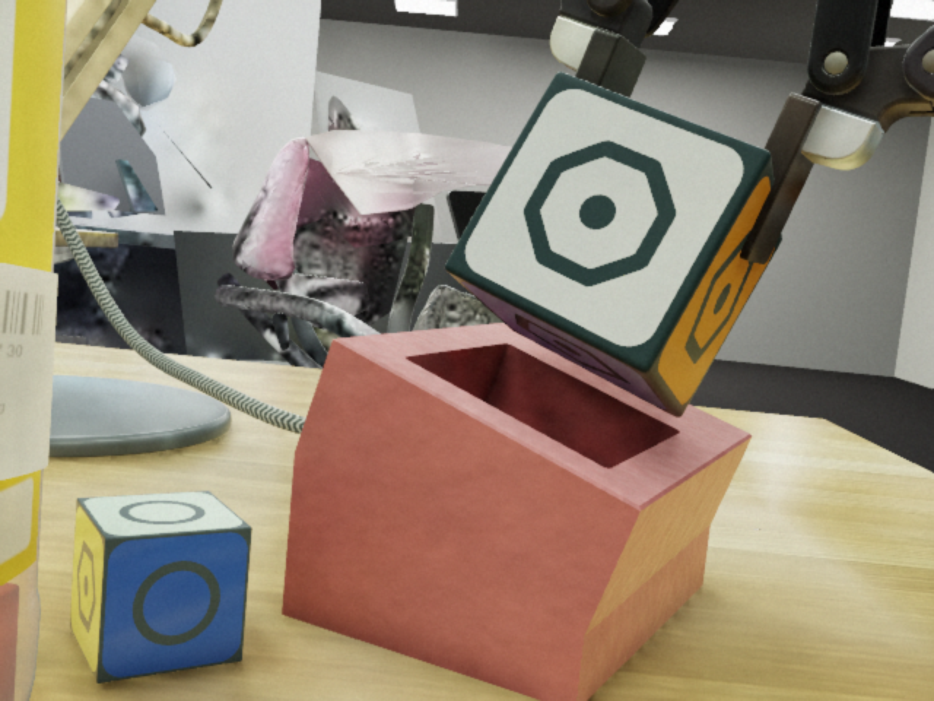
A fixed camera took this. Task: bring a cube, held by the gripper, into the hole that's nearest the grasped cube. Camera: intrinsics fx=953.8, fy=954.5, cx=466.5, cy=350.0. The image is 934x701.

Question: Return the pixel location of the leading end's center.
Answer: (567, 348)
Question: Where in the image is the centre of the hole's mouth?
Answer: (550, 396)
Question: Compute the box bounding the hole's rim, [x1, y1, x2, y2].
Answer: [402, 342, 682, 469]
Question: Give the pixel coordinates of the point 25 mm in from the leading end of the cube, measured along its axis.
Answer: (618, 259)
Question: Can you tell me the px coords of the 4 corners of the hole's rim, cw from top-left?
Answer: (402, 357), (506, 342), (682, 432), (608, 469)
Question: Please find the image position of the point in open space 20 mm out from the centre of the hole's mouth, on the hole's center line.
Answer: (580, 322)
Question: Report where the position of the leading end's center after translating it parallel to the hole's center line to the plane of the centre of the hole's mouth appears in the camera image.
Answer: (548, 395)
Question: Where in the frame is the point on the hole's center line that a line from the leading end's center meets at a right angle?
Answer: (569, 349)
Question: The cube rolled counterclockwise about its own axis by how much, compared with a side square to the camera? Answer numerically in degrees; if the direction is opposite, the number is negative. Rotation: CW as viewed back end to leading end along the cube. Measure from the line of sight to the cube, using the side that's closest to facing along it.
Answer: -20
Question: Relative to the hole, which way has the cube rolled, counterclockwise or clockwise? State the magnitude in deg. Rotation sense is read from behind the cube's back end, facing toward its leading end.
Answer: 1 degree clockwise
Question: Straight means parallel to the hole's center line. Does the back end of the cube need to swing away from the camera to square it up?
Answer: No
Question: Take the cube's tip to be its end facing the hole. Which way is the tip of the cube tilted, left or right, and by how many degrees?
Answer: Left, 8 degrees
